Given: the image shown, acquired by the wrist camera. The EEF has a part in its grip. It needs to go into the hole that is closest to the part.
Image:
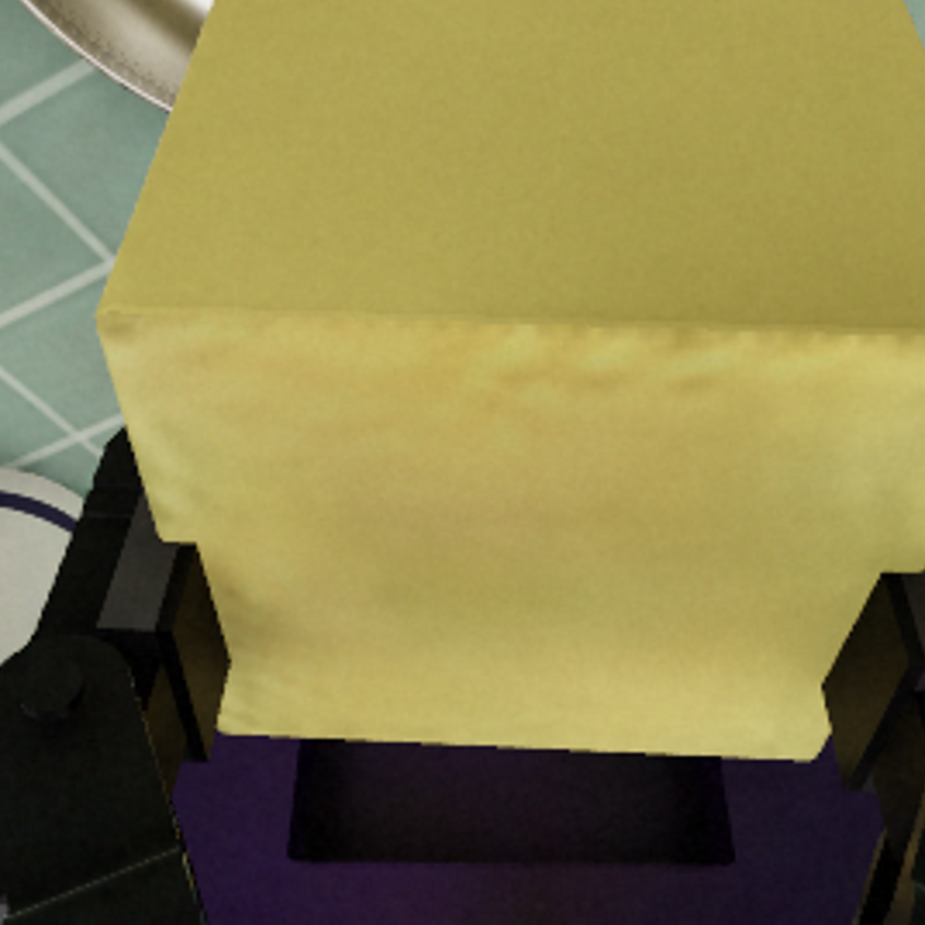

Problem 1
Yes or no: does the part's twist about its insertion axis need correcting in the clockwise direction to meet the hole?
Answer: No
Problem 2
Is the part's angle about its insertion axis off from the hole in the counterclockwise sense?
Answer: No.
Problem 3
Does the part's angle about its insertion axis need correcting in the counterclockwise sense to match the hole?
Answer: Yes.
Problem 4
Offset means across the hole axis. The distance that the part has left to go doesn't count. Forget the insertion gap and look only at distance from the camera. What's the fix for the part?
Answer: Move it away from the camera.
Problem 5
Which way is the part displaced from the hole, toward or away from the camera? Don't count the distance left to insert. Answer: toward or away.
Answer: toward
